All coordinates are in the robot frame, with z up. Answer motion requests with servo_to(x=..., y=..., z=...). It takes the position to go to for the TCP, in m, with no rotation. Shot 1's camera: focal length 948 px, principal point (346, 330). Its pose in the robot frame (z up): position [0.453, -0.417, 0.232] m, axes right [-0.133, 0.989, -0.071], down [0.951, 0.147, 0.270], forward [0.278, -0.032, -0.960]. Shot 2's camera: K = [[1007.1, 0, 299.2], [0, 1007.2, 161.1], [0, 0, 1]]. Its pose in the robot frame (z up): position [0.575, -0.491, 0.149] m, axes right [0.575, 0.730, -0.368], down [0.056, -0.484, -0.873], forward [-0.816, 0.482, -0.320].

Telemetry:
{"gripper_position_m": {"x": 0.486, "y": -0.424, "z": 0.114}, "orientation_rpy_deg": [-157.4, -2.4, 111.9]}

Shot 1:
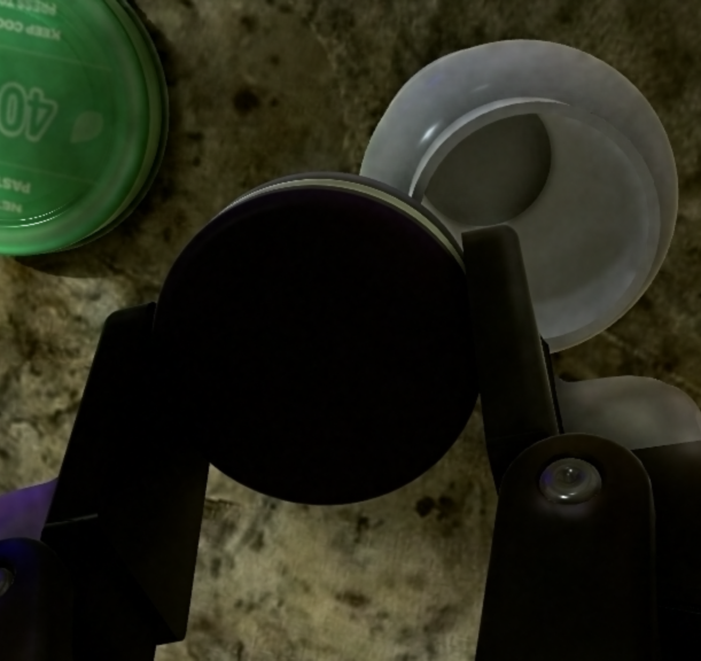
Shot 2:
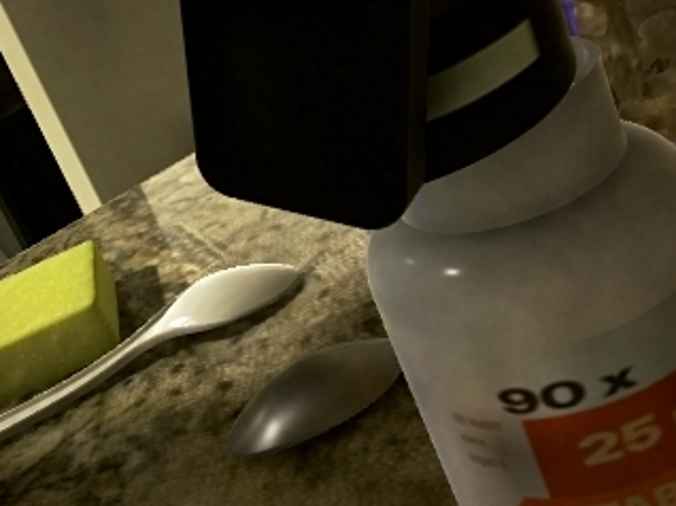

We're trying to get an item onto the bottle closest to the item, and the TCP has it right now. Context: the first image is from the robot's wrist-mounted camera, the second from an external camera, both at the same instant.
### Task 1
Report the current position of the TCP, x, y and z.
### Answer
{"x": 0.486, "y": -0.424, "z": 0.114}
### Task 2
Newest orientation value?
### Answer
[-157.4, -2.4, 111.9]
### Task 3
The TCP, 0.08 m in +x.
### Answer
servo_to(x=0.566, y=-0.424, z=0.114)
